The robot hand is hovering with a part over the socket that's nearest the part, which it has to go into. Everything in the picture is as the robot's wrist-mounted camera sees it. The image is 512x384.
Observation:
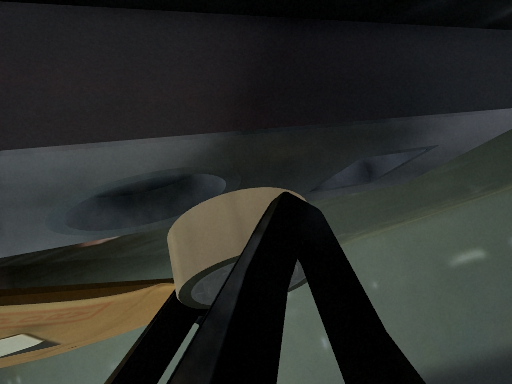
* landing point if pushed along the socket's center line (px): [229, 193]
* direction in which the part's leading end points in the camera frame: [-0.24, -0.84, 0.49]
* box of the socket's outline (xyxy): [63, 173, 226, 230]
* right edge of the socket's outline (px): [226, 184]
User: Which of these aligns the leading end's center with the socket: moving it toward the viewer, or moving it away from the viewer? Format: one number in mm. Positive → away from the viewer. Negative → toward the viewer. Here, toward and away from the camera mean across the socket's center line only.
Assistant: -11.0
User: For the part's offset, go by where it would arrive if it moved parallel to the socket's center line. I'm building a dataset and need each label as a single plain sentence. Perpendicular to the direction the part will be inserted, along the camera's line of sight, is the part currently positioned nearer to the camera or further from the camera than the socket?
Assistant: It is positioned further from the camera.
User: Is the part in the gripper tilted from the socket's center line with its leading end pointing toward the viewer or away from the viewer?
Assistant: away
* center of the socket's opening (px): [148, 204]
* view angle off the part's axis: 64°
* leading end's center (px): [239, 226]
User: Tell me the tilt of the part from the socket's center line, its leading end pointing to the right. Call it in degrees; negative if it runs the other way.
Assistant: 3
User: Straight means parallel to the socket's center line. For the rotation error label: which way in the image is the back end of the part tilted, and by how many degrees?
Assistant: Left, 3°
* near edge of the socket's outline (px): [134, 182]
